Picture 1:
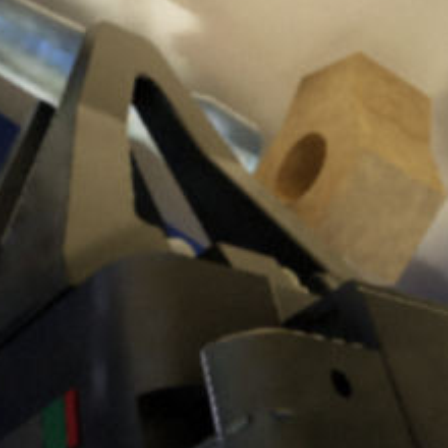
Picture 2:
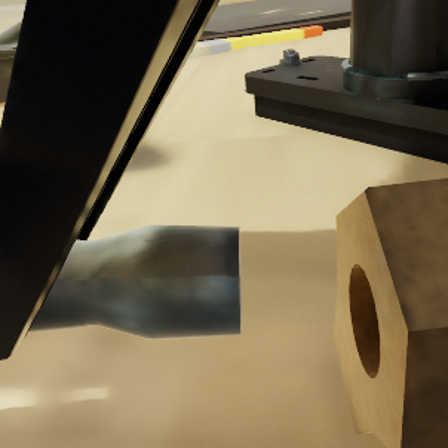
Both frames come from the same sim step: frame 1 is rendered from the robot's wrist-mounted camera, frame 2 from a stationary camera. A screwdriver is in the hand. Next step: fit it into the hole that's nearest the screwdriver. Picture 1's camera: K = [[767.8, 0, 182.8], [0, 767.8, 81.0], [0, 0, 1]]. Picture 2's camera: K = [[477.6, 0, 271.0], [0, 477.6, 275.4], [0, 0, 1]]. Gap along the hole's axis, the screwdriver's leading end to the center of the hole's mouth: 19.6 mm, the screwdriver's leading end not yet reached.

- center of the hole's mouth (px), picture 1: (300, 167)
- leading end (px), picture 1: (237, 159)
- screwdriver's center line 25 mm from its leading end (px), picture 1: (147, 110)
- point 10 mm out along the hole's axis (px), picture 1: (267, 148)
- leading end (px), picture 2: (240, 280)
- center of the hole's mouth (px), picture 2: (363, 320)
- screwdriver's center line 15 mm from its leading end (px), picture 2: (143, 282)
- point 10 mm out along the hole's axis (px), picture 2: (304, 328)
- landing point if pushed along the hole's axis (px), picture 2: (363, 265)
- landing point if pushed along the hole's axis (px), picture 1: (304, 196)

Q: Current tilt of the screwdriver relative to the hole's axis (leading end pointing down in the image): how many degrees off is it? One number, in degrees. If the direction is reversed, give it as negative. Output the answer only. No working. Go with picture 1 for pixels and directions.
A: -1

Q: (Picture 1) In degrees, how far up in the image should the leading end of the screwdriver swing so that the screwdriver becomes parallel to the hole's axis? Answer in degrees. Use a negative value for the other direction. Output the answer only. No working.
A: -1

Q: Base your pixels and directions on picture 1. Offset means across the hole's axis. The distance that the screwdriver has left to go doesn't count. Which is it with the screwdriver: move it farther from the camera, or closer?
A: Move it farther from the camera, 9 mm.

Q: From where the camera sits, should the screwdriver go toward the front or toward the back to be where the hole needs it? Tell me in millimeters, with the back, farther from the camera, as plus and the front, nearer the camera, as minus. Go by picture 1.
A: +9 mm

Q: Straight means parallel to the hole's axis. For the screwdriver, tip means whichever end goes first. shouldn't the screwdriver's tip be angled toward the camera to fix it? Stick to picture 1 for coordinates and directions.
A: yes

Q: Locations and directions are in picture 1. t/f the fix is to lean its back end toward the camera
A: false

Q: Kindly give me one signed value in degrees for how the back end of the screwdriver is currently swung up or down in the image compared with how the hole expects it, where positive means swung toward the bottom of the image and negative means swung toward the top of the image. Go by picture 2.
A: -6°

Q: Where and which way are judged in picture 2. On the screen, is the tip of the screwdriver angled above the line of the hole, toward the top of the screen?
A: No
